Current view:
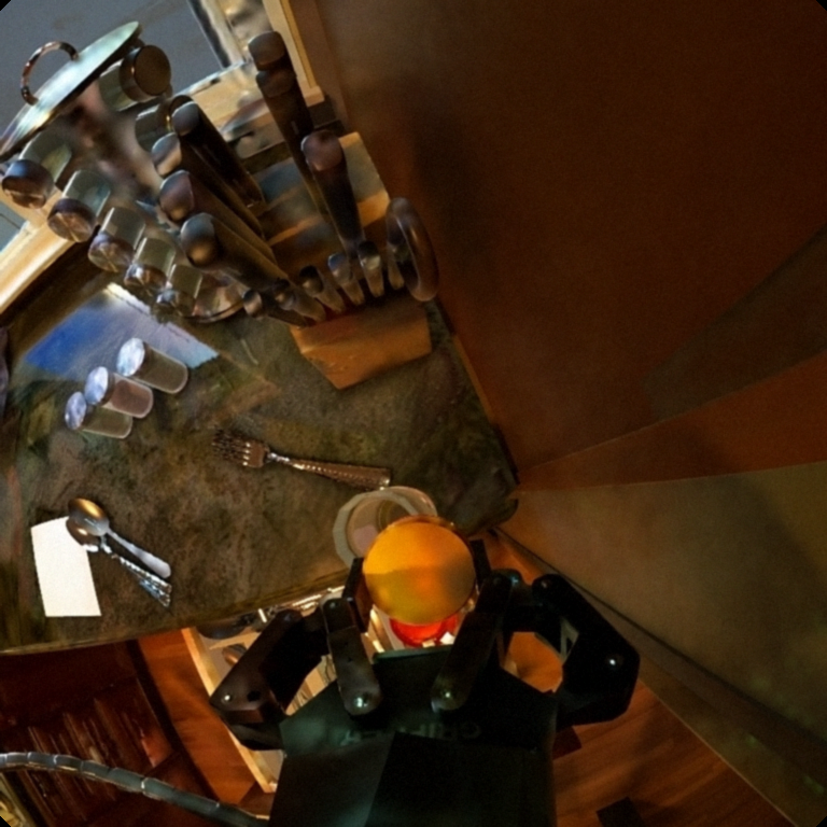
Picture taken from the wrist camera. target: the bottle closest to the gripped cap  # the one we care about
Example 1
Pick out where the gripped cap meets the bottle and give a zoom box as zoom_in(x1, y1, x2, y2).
zoom_in(300, 430, 590, 720)
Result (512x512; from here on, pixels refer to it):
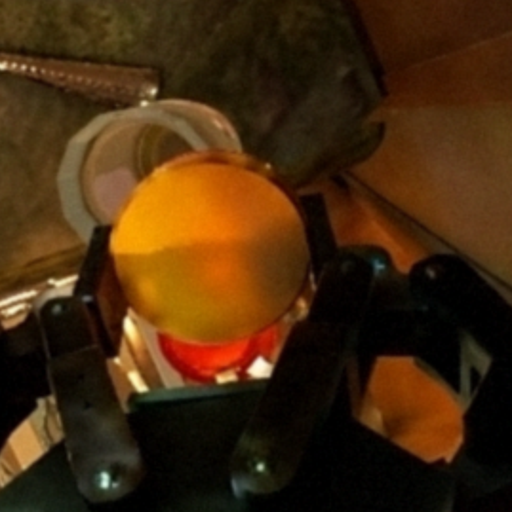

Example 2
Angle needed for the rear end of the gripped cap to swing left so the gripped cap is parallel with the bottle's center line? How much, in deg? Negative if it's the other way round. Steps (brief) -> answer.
Leading end at [214, 237]
20 mm back along its center line: [209, 253]
If it were straight, that would be at [208, 250]
The difference has a component of 0.4 px right
At about 3.84 px/mm, that's 0.4 / 3.84 = 0.1 mm
Its rear end leans asin(0.1 / 20) = 0° that way
Answer: 0

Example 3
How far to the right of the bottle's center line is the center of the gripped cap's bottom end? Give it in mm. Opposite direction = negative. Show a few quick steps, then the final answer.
Leading end at [214, 237], bottle at [133, 186]
Gap along the axis ≈ 6.1 mm
Pushed straight on, it lands at [215, 233]
Its miss has a component of 82.0 px right
Scale that way ≈ 3.34 px/mm
Offset = 82.0 / 3.34 = 24.6 mm
Answer: +24.6

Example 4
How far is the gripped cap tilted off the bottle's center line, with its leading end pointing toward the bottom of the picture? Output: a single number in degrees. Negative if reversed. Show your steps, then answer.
Leading end at [214, 237]
20 mm back along its center line: [209, 253]
If it were straight, that would be at [208, 250]
The difference has a component of 2.7 px toward the bottom of the picture
At about 3.66 px/mm, that's 2.7 / 3.66 = 0.7 mm
Its rear end leans asin(0.7 / 20) = 2° that way, so its leading end points toward the top of the picture
Answer: -2

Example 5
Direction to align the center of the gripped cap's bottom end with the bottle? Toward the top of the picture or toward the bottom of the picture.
up

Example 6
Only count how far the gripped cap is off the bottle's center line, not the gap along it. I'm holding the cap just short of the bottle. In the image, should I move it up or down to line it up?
up

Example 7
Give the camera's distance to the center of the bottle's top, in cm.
21.4 cm

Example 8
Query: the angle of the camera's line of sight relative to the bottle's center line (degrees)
12 degrees

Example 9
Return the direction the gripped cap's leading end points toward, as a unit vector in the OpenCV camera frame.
[0.08, 0.16, 0.98]
